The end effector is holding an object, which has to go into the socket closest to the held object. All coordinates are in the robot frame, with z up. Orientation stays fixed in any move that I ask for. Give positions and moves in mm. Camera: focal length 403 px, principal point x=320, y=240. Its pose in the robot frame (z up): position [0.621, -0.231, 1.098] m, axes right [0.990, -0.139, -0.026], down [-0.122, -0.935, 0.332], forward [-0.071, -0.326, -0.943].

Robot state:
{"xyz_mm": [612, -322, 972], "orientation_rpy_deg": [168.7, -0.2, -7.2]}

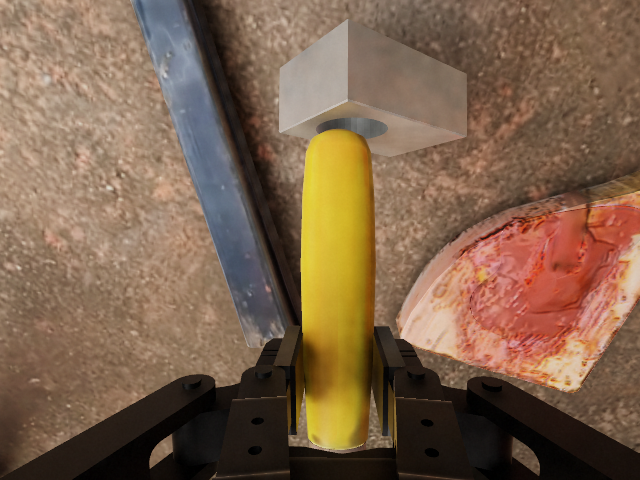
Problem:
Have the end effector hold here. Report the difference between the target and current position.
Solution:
[0, 0, 0]
